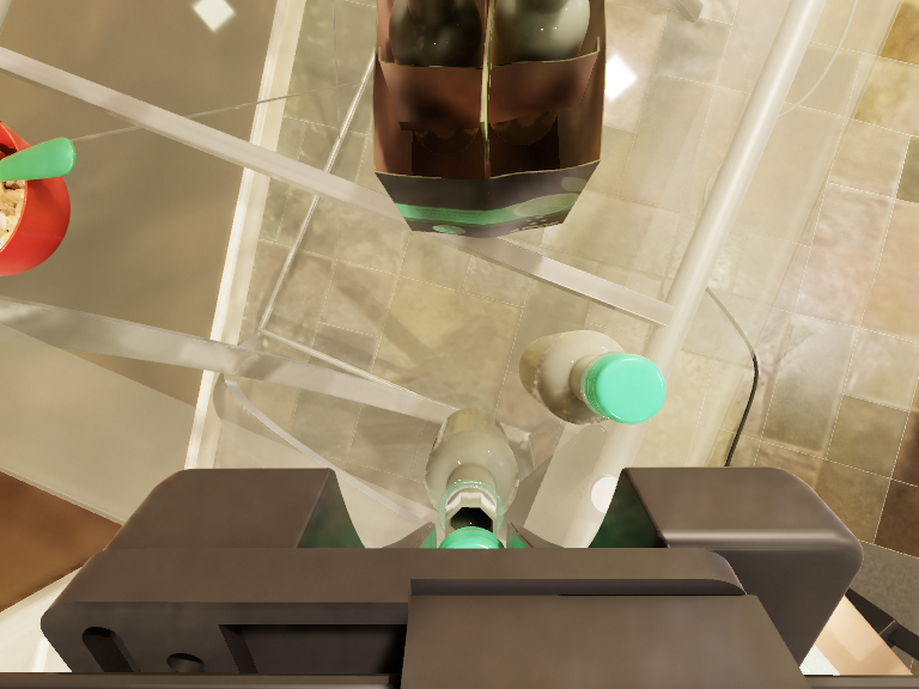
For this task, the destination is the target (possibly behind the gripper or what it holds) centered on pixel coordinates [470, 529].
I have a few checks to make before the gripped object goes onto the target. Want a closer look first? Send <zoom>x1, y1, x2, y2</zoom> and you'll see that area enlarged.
<zoom>390, 480, 550, 640</zoom>
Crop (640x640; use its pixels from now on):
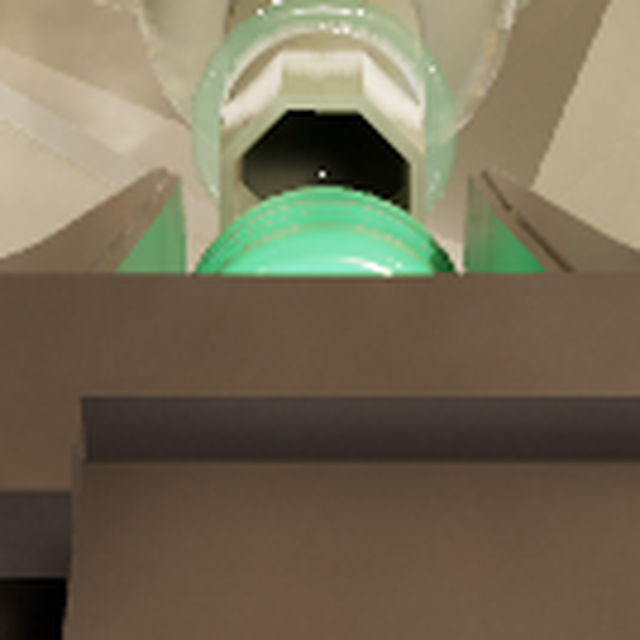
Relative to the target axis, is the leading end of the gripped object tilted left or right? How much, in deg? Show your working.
Leading end at (325, 346)
10 mm back along its center line: (327, 384)
If it were straight, that would be at (325, 406)
The difference has a component of 1.8 px right
At about 12.61 px/mm, that's 1.8 / 12.61 = 0.1 mm
Its back end leans asin(0.1 / 10) = 1° that way, so its leading end points left
Answer: Left, 1°
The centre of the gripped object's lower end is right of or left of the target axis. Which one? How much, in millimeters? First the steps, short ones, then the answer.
Leading end at (325, 346), target at (321, 198)
Gap along the axis ≈ 10.9 mm
Pushed straight on, it lands at (326, 288)
Its miss has a component of 5.6 px right
Scale that way ≈ 11.01 px/mm
Offset = 5.6 / 11.01 = 0.5 mm
Answer: Right, 0.5 mm
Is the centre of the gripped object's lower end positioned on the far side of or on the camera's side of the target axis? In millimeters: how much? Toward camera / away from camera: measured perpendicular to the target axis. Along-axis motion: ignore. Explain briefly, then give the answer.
Leading end at (325, 346), target at (321, 198)
Gap along the axis ≈ 10.9 mm
Pushed straight on, it lands at (326, 288)
Its miss has a component of 90.1 px away from the camera
Scale that way ≈ 11.05 px/mm
Offset = 90.1 / 11.05 = 8.2 mm
Answer: Far side, 8.2 mm
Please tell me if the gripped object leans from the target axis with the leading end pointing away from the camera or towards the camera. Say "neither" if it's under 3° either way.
Away
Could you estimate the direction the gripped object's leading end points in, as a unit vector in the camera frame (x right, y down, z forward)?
[0.01, 0.18, 0.98]
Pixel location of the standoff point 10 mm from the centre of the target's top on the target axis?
(320, 245)
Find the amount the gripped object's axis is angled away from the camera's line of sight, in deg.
16°
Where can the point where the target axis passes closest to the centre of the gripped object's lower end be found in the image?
(320, 249)
